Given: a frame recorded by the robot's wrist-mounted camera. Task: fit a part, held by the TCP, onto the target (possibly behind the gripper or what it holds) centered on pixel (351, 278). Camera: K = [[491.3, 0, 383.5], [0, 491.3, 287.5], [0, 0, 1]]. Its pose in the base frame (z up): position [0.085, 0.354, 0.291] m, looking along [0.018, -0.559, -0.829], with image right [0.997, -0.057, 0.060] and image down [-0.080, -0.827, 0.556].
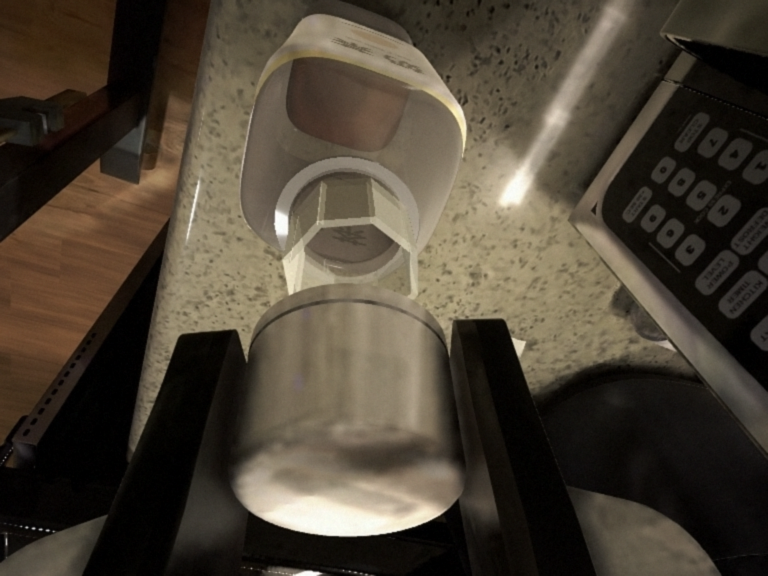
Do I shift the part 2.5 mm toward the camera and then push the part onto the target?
No. Swing the part's rear end 9° toward the camera, pivoting on its leading end. Then make that move, and guide it straight on.

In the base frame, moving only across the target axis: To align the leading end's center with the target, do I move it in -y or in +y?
+y

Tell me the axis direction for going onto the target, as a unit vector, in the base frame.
[0.00, 0.00, -1.00]

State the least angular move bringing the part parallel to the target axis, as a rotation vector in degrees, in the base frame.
[-9, 1, 0]

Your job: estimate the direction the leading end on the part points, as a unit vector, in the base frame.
[0.03, 0.15, -0.99]
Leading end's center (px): (349, 353)
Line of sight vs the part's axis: 50°
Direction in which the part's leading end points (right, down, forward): [-0.04, -0.67, 0.74]
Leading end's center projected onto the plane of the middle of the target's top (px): (349, 289)
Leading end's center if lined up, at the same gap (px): (352, 341)
